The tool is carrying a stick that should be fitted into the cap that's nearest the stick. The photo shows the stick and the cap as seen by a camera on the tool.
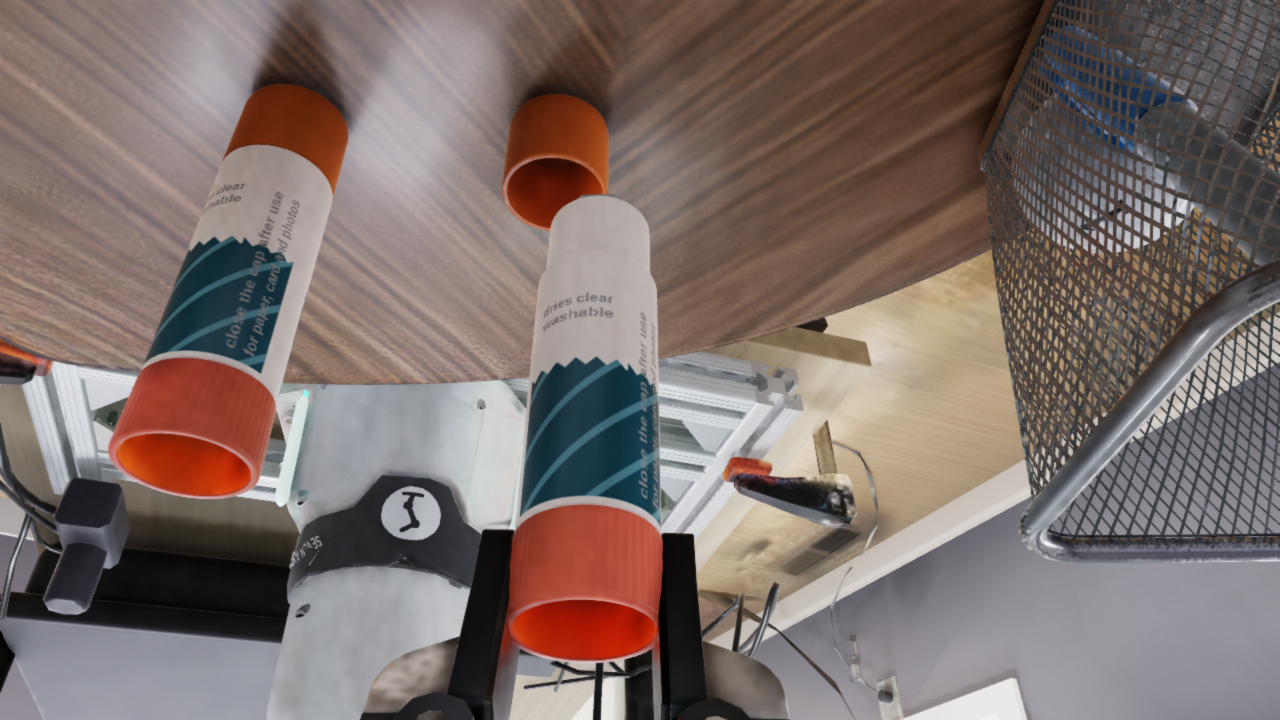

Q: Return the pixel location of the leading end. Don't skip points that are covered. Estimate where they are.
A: [600, 223]
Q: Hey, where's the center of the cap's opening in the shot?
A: [555, 194]
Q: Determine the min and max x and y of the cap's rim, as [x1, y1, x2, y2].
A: [506, 157, 603, 228]
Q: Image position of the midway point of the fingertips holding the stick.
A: [589, 570]
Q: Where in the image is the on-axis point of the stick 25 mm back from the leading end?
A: [597, 299]
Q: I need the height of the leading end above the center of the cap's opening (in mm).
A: 12
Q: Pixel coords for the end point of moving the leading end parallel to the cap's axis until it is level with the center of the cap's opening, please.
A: [601, 186]
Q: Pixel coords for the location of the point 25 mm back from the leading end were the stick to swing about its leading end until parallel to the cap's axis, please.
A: [598, 304]
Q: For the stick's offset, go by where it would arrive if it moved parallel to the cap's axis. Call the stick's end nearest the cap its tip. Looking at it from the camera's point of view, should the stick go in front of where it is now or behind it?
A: behind
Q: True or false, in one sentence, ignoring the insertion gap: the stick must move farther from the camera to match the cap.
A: True, it must move farther from the camera.
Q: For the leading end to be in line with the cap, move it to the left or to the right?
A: left
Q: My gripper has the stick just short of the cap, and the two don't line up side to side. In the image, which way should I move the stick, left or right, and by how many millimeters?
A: Left, 11 mm
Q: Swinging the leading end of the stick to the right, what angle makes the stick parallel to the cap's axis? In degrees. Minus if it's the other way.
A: -1
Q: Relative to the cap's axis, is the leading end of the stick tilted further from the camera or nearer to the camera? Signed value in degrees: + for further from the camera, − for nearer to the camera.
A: +4
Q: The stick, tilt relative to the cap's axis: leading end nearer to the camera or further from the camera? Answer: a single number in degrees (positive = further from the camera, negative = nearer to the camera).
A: +4
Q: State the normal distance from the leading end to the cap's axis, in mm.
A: 12
